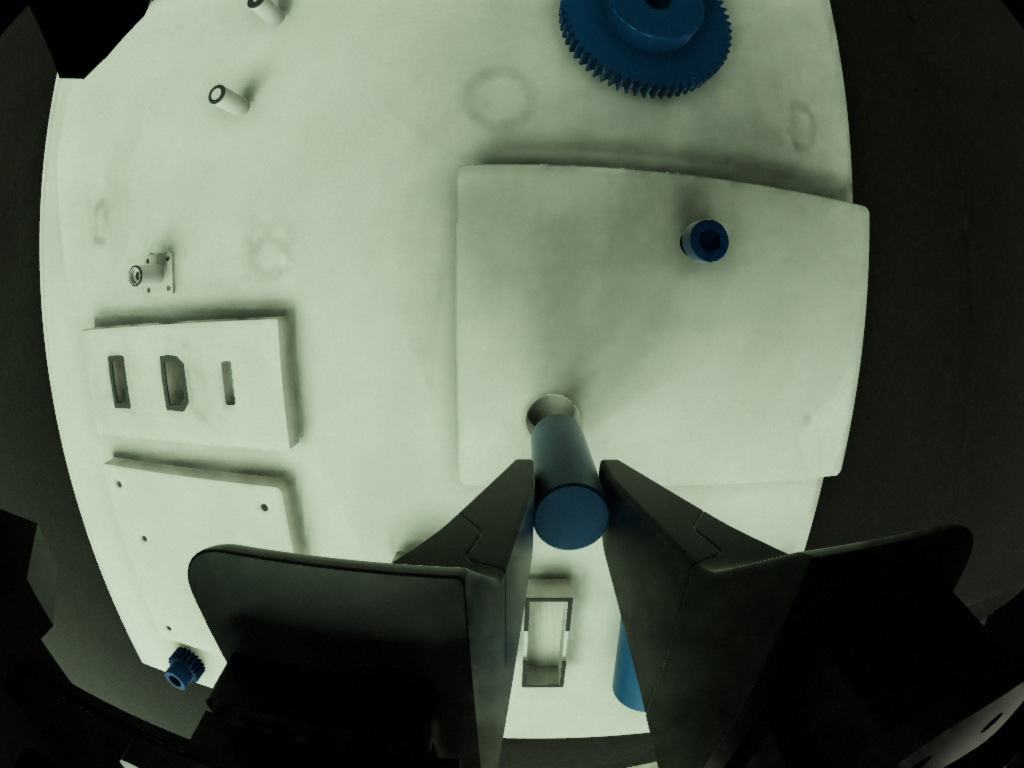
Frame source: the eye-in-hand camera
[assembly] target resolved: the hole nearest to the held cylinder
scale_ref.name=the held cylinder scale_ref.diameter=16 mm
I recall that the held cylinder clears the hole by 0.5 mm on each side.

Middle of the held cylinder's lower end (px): (557,438)
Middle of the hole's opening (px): (552,420)
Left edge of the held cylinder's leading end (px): (531,444)
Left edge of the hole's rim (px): (526,425)
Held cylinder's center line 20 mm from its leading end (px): (562,464)
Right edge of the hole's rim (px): (578,414)
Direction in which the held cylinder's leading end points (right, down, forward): [0.03, -0.22, 0.97]
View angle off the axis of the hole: 18°
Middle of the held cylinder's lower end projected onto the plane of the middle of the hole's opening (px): (554,425)
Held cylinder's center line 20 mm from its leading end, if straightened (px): (562,464)
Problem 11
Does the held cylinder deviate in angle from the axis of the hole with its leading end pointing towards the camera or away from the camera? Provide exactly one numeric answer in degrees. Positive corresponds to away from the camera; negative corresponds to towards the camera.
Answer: 0
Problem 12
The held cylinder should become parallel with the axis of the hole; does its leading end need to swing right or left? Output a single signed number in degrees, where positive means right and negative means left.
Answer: 0
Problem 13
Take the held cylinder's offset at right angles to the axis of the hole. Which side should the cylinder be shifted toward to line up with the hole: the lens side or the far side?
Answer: the lens side
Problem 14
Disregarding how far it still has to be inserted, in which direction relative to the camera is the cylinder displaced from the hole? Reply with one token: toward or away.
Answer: away
